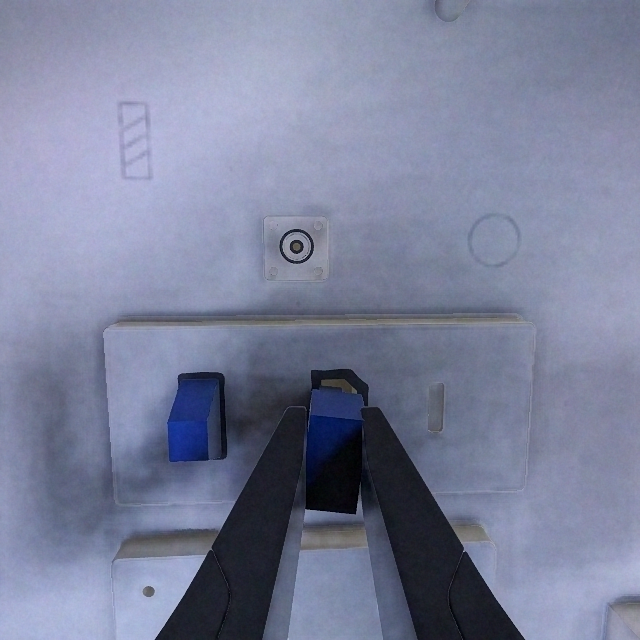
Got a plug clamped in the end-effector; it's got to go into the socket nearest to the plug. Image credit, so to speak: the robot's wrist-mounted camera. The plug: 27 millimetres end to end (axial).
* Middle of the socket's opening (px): [338, 412]
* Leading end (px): [330, 416]
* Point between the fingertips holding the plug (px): [327, 420]
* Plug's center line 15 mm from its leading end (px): [332, 440]
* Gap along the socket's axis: 3 mm
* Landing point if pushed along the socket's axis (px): [330, 413]
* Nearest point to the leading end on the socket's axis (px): [339, 416]
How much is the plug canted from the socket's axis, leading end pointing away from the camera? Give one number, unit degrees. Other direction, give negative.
-0.6
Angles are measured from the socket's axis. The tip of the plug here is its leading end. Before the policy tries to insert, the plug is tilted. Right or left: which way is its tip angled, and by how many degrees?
Right, 4.5 degrees
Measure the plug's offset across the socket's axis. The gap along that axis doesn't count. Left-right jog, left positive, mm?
-2 mm
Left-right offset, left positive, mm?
2 mm
